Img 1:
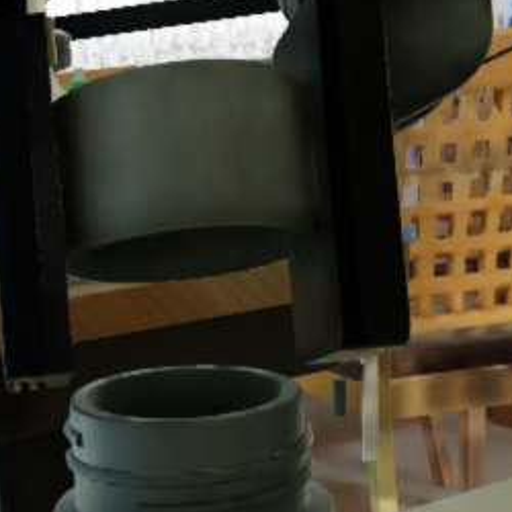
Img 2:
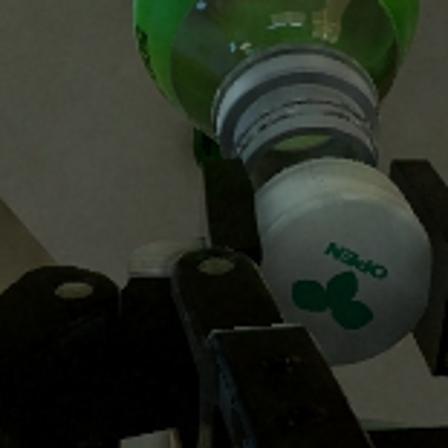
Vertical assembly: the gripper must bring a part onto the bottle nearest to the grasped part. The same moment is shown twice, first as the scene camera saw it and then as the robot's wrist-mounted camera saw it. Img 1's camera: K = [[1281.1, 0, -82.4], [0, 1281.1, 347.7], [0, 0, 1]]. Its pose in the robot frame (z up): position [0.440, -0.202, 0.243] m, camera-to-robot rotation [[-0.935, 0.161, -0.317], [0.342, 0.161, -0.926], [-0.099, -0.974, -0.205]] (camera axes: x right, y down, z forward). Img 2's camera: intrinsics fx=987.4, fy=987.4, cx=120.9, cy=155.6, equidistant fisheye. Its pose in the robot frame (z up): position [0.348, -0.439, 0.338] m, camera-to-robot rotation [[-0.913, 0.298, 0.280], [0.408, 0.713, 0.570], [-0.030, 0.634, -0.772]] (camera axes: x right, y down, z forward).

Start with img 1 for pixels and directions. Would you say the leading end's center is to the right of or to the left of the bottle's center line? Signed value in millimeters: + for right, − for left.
1
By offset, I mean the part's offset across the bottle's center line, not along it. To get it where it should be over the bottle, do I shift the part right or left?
left
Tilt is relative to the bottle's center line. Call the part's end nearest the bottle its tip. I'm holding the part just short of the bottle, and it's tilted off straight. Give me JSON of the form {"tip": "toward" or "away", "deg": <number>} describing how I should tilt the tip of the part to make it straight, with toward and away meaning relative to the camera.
{"tip": "away", "deg": 21}
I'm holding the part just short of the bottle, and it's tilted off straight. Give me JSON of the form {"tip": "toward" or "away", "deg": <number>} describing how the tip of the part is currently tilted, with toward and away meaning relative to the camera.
{"tip": "toward", "deg": 21}
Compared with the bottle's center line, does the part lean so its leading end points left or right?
right
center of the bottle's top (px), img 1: (183, 391)
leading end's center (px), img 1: (184, 256)
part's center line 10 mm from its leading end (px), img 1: (175, 168)
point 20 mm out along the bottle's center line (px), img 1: (173, 212)
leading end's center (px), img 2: (324, 240)
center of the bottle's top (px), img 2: (308, 182)
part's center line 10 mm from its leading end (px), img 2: (335, 265)
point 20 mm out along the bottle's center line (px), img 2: (322, 262)
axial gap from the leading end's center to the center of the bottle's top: 15 mm
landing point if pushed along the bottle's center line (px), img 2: (314, 181)
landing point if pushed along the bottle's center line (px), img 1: (192, 390)
